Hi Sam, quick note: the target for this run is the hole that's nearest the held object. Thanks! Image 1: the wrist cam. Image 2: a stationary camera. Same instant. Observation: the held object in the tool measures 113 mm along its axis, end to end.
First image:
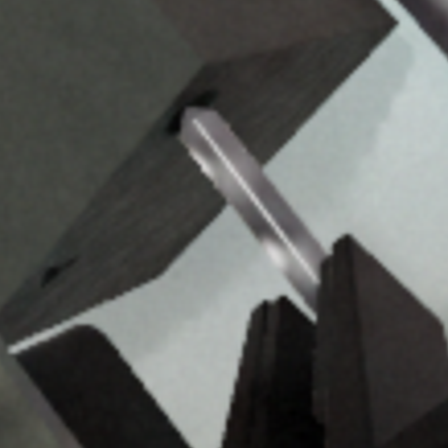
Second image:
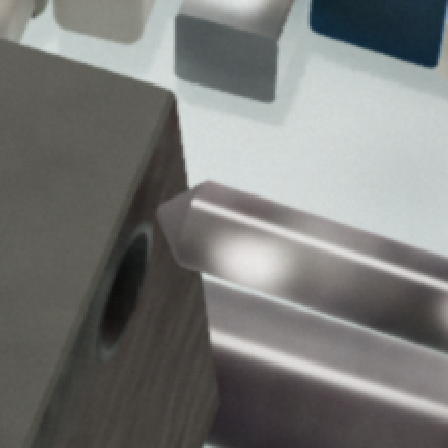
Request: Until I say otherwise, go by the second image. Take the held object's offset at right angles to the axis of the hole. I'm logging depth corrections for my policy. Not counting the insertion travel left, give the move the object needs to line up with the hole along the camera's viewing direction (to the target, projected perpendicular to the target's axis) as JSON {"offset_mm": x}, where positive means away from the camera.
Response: {"offset_mm": 5.8}

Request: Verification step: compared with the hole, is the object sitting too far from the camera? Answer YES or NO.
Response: NO

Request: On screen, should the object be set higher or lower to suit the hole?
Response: lower

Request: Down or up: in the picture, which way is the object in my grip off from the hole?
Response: up

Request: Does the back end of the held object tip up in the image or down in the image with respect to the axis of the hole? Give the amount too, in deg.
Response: Down, 1 degree

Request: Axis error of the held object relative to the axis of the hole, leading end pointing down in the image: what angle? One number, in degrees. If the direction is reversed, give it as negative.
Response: -1
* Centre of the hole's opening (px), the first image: (190, 113)
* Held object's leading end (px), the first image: (186, 109)
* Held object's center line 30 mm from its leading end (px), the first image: (289, 242)
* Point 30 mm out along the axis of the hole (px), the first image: (290, 237)
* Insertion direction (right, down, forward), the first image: [-0.62, -0.77, 0.17]
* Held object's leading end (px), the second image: (158, 210)
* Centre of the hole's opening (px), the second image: (124, 292)
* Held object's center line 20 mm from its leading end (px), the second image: (372, 281)
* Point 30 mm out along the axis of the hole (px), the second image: (441, 389)
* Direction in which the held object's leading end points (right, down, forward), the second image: [-0.95, -0.31, 0.06]
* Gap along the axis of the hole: 0.0019 m
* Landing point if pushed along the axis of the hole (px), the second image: (138, 204)
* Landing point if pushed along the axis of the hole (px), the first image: (179, 101)
